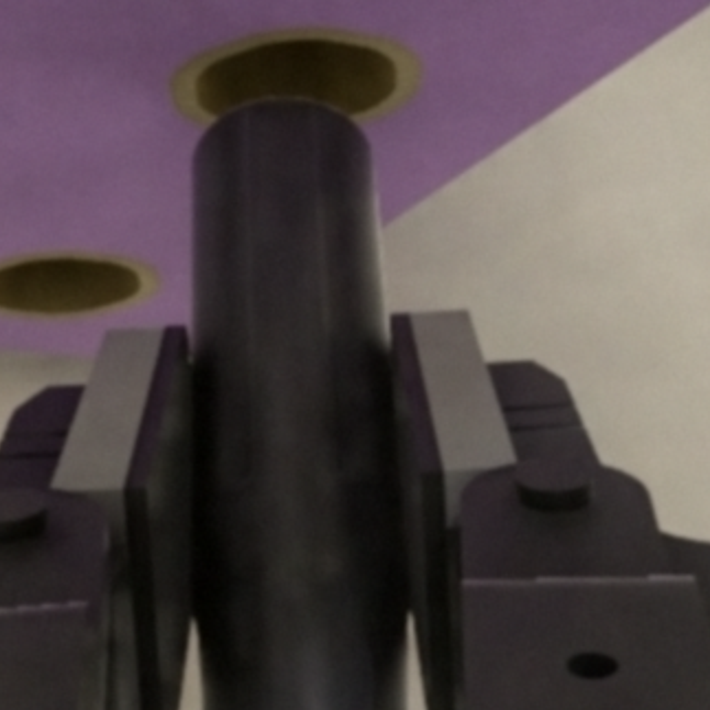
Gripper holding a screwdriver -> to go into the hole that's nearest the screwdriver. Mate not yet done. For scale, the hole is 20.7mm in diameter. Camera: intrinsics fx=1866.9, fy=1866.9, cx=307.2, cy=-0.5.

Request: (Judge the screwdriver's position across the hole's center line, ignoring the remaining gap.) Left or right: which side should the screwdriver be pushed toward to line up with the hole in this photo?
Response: right
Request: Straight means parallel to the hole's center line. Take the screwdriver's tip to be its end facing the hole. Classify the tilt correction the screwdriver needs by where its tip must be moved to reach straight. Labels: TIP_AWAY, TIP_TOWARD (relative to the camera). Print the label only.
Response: TIP_TOWARD
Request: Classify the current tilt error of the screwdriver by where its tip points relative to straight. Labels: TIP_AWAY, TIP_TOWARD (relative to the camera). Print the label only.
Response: TIP_AWAY
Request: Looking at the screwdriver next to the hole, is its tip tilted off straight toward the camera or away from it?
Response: Its tip is tilted off away from the camera.
